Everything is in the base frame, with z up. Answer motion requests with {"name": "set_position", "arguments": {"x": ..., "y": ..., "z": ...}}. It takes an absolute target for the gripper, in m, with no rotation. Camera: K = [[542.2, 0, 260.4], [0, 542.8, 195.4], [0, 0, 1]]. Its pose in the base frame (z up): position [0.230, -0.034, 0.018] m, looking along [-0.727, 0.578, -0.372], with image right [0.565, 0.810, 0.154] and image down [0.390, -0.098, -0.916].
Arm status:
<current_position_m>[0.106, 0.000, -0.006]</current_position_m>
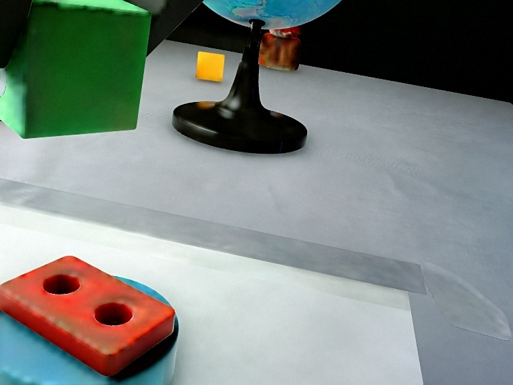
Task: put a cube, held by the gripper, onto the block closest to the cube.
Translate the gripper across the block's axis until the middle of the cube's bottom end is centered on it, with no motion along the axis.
{"name": "set_position", "arguments": {"x": 0.107, "y": 0.009, "z": -0.006}}
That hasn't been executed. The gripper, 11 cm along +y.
{"name": "set_position", "arguments": {"x": 0.106, "y": 0.110, "z": -0.006}}
